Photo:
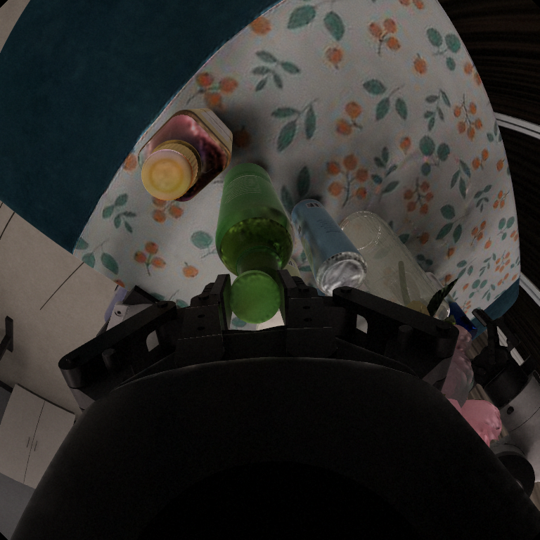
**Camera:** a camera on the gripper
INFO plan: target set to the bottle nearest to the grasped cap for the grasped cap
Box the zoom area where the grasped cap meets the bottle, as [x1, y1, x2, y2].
[190, 250, 300, 360]
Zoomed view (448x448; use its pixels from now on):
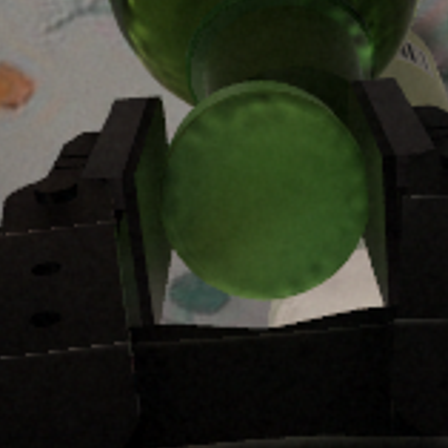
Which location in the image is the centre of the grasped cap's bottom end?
[261, 178]
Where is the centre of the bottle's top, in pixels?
[291, 135]
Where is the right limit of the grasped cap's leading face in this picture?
[357, 165]
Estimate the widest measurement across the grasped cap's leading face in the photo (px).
194 px
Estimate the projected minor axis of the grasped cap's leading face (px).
191 px
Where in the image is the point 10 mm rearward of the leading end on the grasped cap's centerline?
[263, 189]
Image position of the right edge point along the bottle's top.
[374, 124]
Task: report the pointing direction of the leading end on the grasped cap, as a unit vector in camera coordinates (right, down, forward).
[-0.09, -0.06, 0.99]
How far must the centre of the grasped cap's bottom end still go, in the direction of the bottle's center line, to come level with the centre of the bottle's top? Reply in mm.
8 mm
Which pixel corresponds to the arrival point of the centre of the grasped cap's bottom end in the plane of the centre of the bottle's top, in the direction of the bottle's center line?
[257, 143]
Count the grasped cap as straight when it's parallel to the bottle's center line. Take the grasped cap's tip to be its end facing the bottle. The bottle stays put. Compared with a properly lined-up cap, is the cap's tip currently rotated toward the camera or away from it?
The tip is rotated 33° away from the camera.
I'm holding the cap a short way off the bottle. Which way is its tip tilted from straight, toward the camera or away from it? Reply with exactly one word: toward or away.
away
